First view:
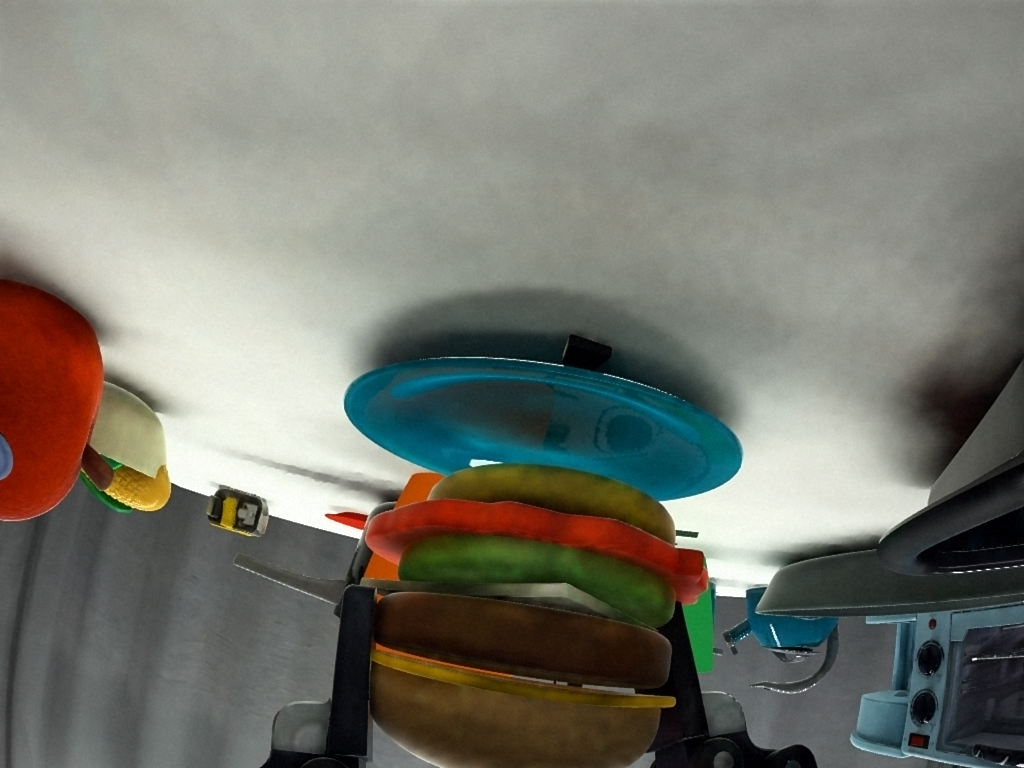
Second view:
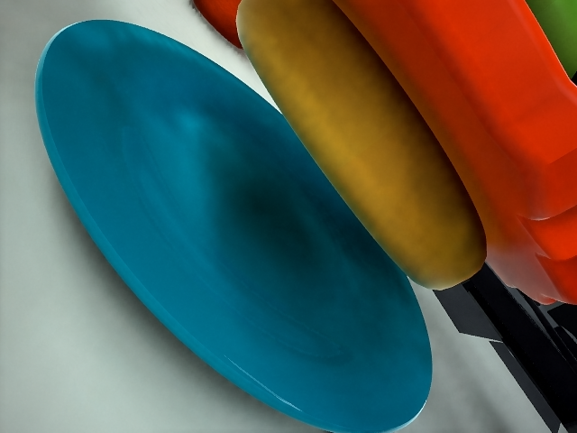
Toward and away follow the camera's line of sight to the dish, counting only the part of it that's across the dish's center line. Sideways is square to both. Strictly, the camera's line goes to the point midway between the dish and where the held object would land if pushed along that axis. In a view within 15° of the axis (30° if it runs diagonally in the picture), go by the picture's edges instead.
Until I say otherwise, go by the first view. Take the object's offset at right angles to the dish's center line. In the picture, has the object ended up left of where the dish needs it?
No

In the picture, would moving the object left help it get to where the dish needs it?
Yes

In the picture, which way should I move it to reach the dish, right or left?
left

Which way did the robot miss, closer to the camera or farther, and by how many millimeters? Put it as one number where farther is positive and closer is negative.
+4 mm

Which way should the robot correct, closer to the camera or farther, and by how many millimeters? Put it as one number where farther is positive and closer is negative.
-4 mm

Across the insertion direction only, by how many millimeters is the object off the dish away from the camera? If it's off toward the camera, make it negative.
+4 mm

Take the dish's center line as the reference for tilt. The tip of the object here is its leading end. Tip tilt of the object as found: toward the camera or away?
As found, the tip is tilted 9.1° away from the camera.

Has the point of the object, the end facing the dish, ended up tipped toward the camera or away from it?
Away from it
